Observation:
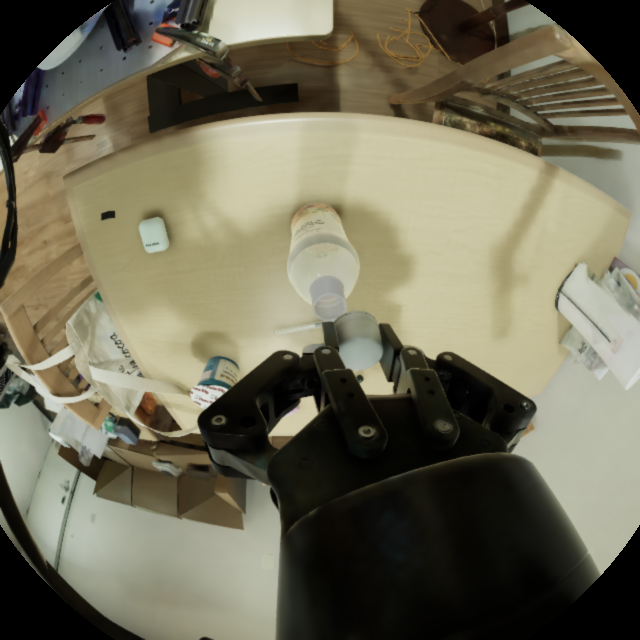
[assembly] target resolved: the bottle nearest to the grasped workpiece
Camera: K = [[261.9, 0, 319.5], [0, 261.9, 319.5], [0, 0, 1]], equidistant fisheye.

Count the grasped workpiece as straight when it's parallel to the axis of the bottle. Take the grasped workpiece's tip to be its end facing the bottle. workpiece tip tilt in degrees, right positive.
3
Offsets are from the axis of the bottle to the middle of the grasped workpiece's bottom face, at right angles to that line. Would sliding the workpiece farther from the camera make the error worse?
Yes
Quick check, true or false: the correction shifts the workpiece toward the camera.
True
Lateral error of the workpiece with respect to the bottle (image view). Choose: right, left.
Right
